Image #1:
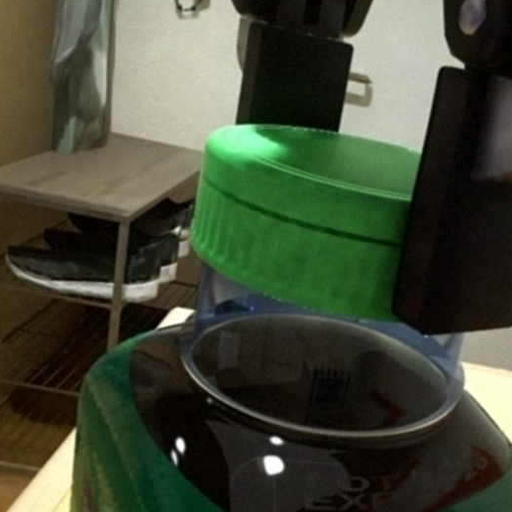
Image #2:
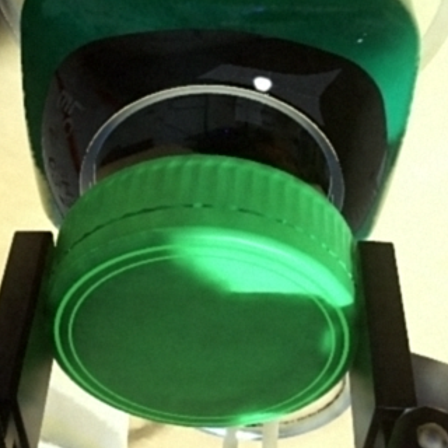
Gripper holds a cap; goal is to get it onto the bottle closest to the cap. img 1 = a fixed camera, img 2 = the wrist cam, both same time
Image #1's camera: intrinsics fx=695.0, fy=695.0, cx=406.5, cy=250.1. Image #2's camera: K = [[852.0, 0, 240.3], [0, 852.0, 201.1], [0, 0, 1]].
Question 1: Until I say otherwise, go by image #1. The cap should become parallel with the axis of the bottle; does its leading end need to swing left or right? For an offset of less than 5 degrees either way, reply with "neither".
neither

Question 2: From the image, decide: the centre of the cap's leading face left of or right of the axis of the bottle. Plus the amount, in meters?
0.0009 m right

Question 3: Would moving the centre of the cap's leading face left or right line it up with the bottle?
Left

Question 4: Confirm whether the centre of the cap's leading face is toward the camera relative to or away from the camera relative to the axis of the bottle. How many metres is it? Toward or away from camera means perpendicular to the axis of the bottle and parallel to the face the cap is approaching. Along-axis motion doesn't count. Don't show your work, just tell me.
0.0005 m away
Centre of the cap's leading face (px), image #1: (350, 256)
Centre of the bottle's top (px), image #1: (327, 343)
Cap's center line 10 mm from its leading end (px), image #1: (360, 206)
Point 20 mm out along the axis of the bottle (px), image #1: (346, 249)
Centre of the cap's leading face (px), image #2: (206, 268)
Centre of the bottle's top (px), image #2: (211, 199)
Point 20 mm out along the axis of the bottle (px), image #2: (207, 270)
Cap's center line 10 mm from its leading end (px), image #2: (204, 307)
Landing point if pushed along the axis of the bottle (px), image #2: (211, 203)
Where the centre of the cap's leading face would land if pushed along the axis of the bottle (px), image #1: (332, 343)

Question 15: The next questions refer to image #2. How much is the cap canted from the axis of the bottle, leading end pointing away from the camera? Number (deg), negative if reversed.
0
